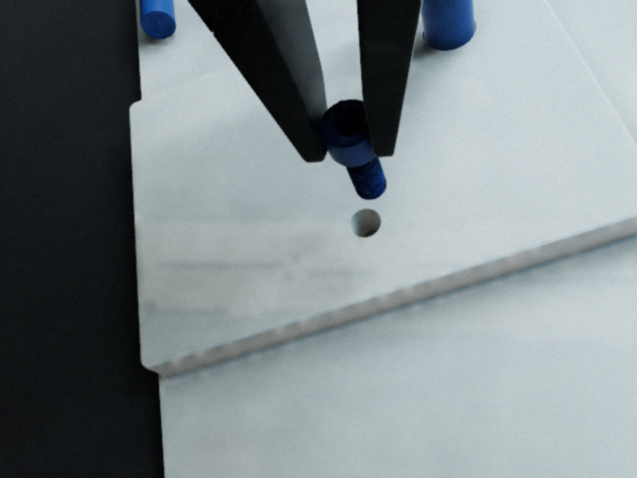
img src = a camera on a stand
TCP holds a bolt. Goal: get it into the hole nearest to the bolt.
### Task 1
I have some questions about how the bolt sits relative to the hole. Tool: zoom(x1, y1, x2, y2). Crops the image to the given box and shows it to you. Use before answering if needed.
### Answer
zoom(290, 100, 450, 260)
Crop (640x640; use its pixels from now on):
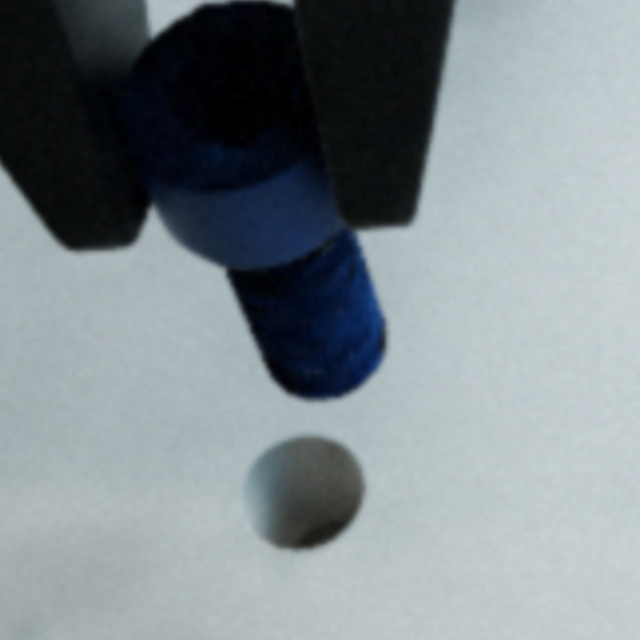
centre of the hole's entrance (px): (301,492)
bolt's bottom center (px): (327,349)
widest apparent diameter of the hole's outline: 124 px
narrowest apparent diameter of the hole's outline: 108 px
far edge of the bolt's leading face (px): (304,300)
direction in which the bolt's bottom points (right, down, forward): [0.26, 0.40, 0.88]
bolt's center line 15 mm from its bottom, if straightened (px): (274,223)
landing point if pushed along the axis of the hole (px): (376,467)

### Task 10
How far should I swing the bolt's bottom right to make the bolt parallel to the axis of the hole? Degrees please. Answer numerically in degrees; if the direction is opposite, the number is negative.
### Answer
1

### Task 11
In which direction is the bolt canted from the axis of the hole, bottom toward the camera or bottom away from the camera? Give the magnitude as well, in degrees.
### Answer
away, 2°

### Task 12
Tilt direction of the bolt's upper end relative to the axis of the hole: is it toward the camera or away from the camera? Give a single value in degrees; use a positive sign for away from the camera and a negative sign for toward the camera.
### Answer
-2

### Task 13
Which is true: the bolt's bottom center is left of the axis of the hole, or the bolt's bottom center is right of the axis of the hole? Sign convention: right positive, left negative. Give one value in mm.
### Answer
5.7

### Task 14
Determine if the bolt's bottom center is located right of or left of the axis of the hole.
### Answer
right
